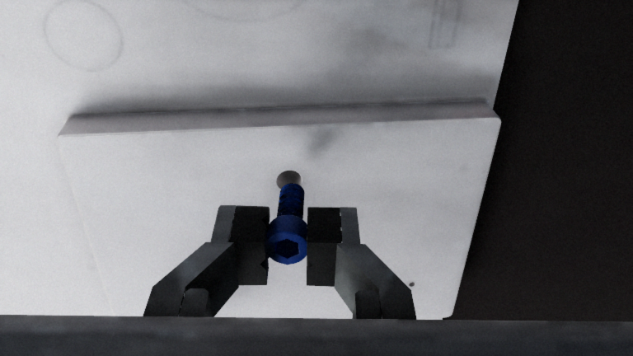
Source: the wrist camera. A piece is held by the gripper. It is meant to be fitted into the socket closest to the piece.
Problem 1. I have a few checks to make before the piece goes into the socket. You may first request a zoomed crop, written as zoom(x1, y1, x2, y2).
zoom(230, 130, 360, 260)
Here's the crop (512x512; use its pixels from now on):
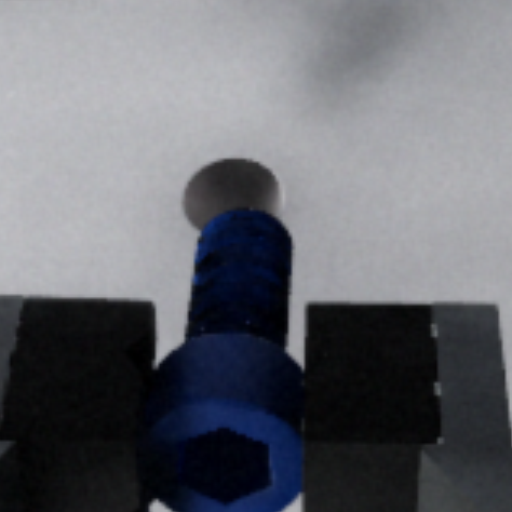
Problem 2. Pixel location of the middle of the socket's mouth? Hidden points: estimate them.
(233, 200)
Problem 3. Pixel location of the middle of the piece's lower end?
(245, 244)
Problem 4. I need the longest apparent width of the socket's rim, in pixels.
99 px
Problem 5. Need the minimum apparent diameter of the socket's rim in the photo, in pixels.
80 px
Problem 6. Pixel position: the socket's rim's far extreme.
(238, 240)
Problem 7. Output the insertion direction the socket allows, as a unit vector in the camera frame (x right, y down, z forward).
[-0.11, -0.57, 0.82]
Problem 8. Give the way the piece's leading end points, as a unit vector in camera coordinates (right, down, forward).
[0.01, -0.55, 0.83]
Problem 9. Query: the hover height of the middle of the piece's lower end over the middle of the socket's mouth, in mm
12.0 mm
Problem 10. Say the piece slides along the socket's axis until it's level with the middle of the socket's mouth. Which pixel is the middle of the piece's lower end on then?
(235, 165)
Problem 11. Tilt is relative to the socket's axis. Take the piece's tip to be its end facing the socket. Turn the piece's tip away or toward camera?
toward
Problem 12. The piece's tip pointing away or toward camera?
away
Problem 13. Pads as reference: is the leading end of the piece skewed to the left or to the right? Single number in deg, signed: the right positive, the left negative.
1.0
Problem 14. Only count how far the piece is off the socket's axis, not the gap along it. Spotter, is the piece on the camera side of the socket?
Yes
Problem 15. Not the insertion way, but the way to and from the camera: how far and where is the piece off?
3.8 mm too close to the camera
